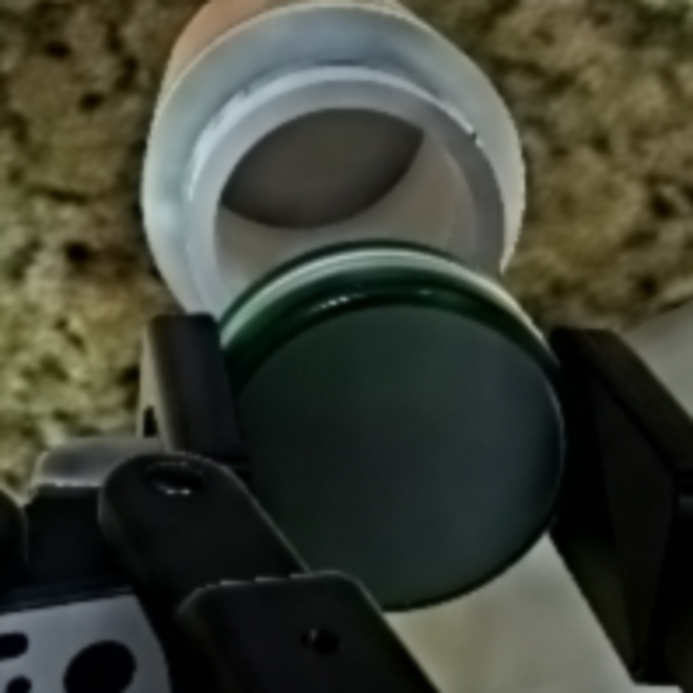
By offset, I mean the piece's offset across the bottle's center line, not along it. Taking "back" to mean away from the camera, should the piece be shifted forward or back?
forward

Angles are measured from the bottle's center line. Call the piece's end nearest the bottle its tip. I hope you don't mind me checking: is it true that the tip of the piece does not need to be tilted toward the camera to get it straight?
Yes

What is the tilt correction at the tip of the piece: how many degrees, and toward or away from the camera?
7° away from the camera

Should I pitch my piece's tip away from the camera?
Yes.

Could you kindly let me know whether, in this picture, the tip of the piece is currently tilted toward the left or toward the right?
The tip is tilted toward the left.
